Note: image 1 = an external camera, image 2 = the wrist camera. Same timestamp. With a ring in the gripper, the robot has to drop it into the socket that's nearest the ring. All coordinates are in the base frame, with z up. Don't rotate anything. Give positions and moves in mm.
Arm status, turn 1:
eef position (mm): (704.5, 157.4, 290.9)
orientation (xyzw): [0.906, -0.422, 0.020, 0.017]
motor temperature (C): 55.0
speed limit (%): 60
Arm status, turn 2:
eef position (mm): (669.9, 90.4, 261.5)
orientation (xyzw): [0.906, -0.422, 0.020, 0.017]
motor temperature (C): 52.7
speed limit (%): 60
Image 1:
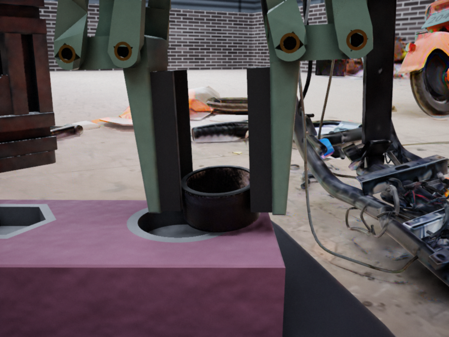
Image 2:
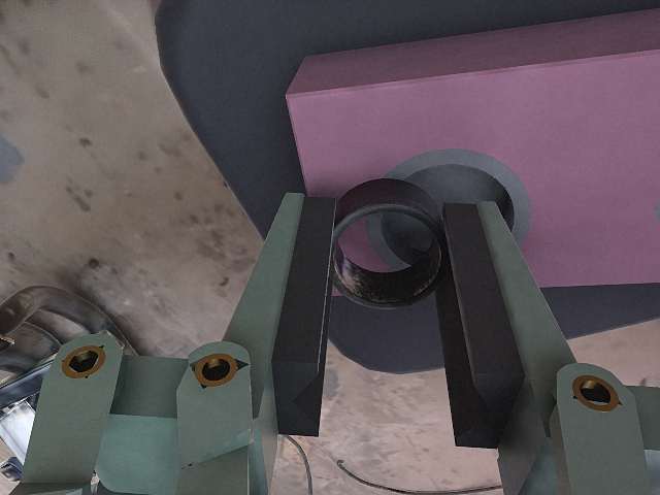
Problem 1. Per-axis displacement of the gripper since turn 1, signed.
(-34.6, -67.0, -29.4)
